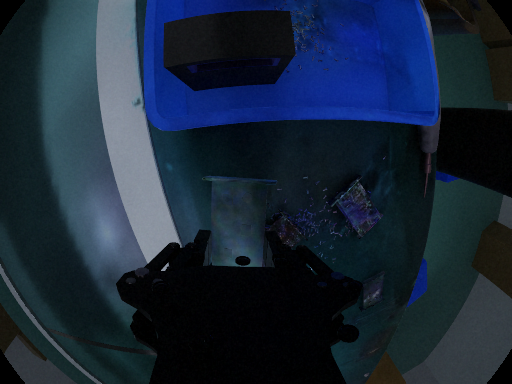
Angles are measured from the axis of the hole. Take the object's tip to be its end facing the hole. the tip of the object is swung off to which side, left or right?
right

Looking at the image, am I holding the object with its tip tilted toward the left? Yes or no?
No

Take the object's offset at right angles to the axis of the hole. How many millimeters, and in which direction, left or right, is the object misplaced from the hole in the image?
1.8 mm, left

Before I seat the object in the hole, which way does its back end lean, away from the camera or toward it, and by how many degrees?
Toward the camera, by 7 degrees.
